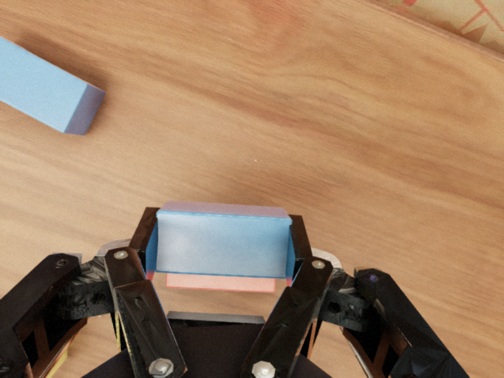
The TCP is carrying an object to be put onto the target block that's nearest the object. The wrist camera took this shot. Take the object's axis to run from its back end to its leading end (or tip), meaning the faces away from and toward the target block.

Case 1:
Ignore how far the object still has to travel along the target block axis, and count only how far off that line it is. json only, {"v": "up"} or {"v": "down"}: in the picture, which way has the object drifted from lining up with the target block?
{"v": "up"}
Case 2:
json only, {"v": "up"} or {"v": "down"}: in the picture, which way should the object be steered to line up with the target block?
{"v": "down"}
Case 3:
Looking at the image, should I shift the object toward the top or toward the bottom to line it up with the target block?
Shift it toward the bottom of the image.
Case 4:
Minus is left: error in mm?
2 mm
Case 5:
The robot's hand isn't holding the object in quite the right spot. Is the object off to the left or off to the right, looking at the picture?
It's off to the right.
